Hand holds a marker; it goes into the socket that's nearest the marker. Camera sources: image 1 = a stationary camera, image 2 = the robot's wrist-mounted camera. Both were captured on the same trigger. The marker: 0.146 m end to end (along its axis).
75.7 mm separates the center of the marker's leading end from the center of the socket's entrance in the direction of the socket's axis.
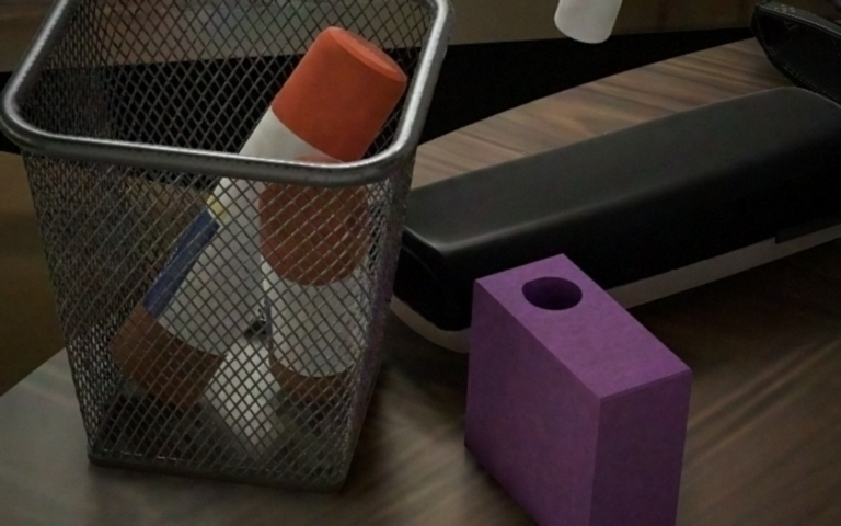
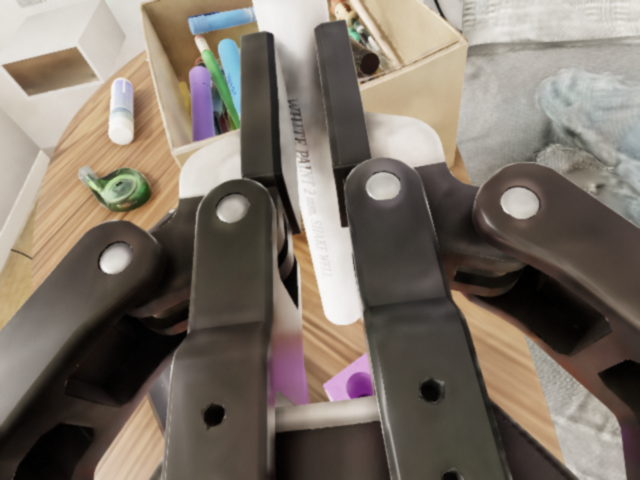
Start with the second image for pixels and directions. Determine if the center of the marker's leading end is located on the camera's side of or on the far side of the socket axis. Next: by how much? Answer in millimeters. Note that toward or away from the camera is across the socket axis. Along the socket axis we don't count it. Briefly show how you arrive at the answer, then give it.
The second image: leading end at (344,310), socket at (361,387)
The first image: leading end at (581,29), socket at (551,293)
Let g be the gap along the axis, d the offset away from the second image's camera, and s the offset to the right in the second image
s ≈ 1.0 mm
In the second image it looks 25.8 mm out along the axis: 0.32 g + 0.95 d - 0.01 s = 25.8
In the first image it looks 62.4 mm out along the axis: 0.83 g + 0.12 d - 0.55 s = 62.4
Solving: g = 75.6 mm, d = 1.7 mm
Final answer: 1.7 mm to the far side
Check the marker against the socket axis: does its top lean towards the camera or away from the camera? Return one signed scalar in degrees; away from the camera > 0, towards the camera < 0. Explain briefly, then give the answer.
If it were straight, the marker would be seen about 28° from end-on
It's seen about 41° from end-on
Its top leans 41 - 28 = 13° away from the camera, so its leading end points towards the camera
Final answer: +13
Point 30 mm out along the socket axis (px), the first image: (559,191)
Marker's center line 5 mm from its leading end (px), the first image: (587,11)
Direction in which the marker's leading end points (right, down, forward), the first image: [-0.25, 0.79, 0.55]
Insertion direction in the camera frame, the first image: [-0.04, 0.83, 0.55]
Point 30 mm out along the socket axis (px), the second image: (355,364)
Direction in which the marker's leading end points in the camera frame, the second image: [0.15, 0.75, 0.64]
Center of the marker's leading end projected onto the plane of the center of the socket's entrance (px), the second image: (362,383)
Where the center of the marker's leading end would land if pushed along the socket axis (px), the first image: (559,295)
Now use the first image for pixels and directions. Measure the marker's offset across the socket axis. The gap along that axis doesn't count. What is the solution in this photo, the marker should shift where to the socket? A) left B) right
A
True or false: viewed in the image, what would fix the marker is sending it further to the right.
False
